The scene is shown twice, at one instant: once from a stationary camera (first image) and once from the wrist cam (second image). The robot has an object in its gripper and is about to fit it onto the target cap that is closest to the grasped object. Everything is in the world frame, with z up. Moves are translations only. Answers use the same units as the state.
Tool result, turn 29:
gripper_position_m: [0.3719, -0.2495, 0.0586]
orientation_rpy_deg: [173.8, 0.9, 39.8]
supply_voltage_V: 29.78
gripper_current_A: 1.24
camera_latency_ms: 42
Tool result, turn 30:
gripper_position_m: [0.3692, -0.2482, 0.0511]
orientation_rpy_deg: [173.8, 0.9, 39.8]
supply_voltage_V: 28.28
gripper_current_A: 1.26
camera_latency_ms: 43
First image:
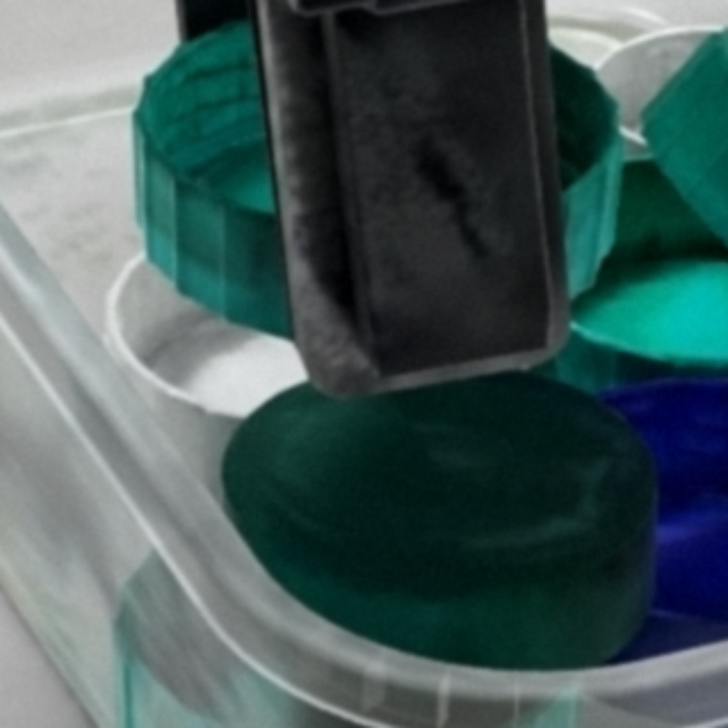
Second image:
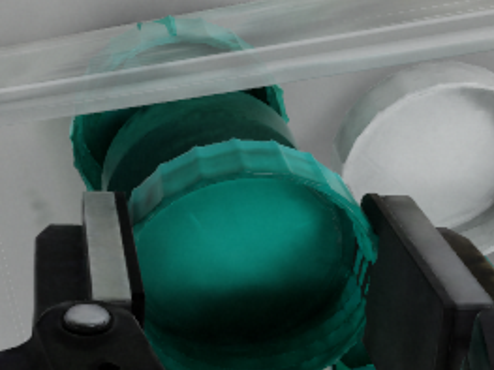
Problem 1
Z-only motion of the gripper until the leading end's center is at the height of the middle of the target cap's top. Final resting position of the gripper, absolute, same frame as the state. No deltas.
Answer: [0.3692, -0.2482, 0.0279]
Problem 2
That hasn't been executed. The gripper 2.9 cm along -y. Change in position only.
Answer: [0.0000, -0.0290, 0.0000]
